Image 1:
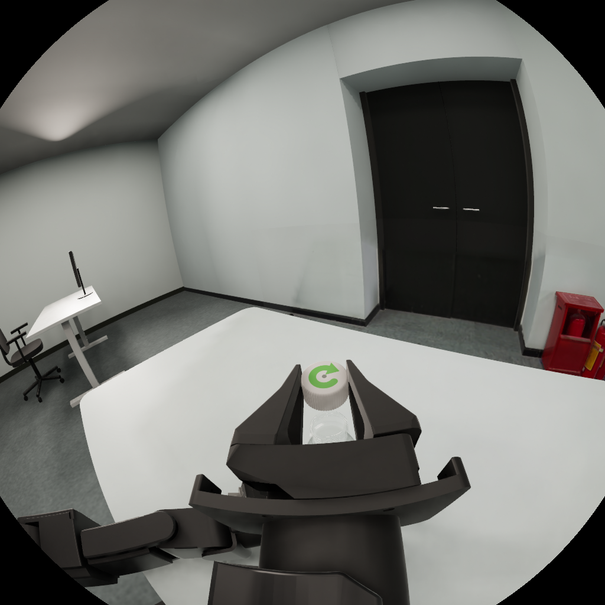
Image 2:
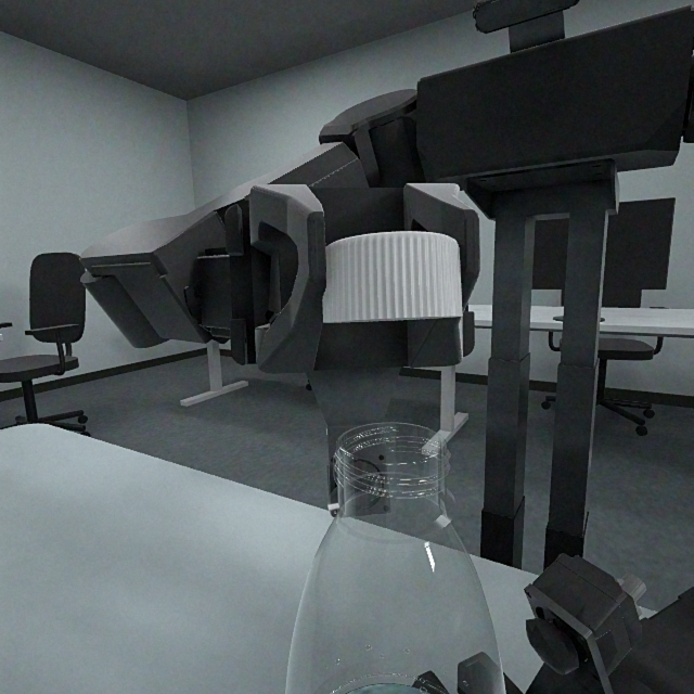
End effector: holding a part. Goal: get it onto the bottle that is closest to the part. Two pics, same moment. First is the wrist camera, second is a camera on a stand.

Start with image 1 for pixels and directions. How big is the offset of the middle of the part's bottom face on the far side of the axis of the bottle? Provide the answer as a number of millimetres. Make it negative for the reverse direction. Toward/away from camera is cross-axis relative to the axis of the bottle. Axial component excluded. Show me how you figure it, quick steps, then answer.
Image 1: leading end at (325, 392), bottle at (328, 423)
Image 2: leading end at (391, 319), bottle at (391, 440)
Let g be the gap along the axis, d the offset away from image 1's camera, and s the offset to the right in image 1
s ≈ 0.2 mm
In image 1 it looks 21.5 mm out along the axis: 0.64 g + 0.77 d = 21.5
In image 2 it looks 27.2 mm out along the axis: 0.93 g - 0.37 d - 0.08 s = 27.2
Solving: g = 30.3 mm, d = 2.7 mm
So: 2.7
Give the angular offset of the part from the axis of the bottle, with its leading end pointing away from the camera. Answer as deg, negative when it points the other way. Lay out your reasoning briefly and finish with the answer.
If it were straight, the part would be seen about 47° from end-on
It's seen about 39° from end-on
Its tail end leans 47 - 39 = 8° nearer to the camera, so its leading end points further from the camera
So: 8
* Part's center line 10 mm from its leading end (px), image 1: (325, 383)
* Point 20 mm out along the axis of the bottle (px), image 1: (326, 405)
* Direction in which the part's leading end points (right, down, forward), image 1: [0.12, 0.86, 0.50]
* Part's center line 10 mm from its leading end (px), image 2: (390, 275)
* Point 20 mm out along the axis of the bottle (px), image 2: (390, 361)
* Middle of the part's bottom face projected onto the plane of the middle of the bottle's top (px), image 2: (392, 444)
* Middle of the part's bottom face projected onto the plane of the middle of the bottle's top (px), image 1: (328, 420)
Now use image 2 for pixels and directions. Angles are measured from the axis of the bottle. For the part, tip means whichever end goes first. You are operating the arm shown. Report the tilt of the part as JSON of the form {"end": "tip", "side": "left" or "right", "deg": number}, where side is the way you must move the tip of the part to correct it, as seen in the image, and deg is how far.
{"end": "tip", "side": "left", "deg": 2}
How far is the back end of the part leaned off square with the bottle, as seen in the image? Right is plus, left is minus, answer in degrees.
-2°
